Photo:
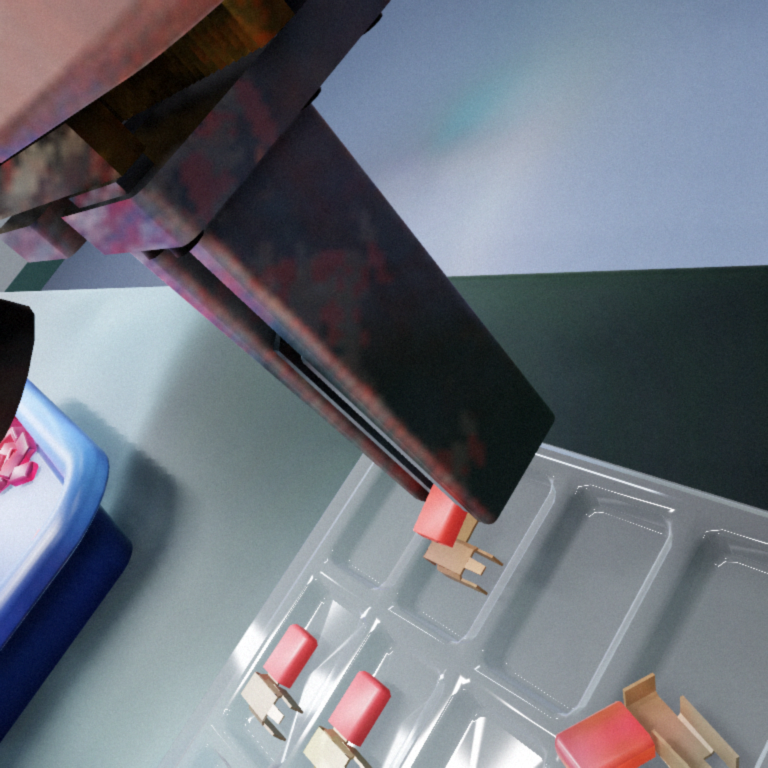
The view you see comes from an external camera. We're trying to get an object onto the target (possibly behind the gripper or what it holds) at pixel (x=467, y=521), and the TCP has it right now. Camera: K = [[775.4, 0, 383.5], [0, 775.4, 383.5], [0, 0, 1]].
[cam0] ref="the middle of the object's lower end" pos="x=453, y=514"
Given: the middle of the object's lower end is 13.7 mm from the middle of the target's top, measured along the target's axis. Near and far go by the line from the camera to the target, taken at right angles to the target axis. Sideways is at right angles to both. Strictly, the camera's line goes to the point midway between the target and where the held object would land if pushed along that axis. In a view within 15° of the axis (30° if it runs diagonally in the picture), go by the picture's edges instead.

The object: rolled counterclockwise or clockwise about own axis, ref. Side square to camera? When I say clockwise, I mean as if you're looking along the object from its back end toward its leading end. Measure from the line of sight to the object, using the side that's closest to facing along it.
counterclockwise

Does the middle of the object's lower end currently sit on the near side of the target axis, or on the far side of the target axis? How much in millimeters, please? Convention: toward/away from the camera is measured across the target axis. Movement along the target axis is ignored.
near side, 10.4 mm

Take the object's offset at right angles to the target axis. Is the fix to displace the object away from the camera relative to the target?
Yes

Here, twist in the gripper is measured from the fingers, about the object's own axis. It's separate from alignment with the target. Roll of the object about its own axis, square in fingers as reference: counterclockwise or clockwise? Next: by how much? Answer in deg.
0°
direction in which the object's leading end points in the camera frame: [0.69, 0.45, 0.56]
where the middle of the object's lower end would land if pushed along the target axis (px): x=496, y=549
